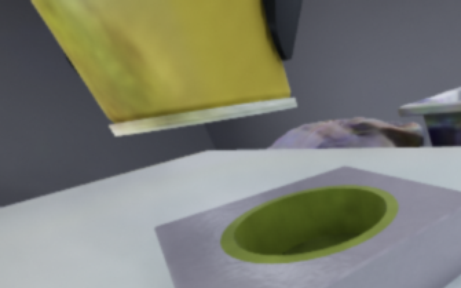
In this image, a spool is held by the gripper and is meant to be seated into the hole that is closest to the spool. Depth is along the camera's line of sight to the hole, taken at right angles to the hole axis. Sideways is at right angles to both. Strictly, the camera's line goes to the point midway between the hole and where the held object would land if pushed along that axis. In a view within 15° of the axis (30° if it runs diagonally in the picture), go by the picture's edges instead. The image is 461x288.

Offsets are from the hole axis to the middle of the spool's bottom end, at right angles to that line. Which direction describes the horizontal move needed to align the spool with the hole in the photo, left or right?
Right
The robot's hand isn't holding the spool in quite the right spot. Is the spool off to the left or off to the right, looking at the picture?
It's off to the left.
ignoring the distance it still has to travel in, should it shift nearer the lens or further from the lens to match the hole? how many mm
nearer the lens, 8.2 mm
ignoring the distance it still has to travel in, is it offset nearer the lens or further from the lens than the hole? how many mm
further from the lens, 8.2 mm
